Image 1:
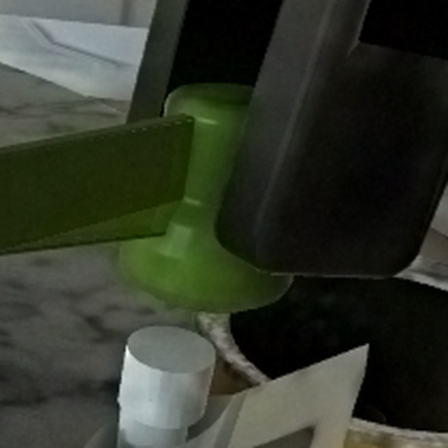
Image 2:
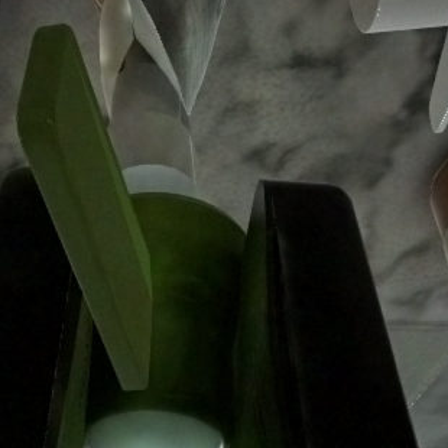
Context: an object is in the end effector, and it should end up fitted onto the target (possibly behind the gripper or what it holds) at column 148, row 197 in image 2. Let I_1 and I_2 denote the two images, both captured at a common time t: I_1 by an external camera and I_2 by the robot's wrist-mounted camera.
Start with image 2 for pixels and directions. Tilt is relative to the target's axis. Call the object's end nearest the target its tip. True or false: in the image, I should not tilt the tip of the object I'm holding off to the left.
False
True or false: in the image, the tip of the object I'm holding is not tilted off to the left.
True
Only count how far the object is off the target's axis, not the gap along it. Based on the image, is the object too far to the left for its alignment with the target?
No
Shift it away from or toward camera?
Away
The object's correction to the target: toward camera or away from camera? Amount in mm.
Away from camera, 2.0 mm.
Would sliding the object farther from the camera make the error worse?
No
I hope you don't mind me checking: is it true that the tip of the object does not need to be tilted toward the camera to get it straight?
No
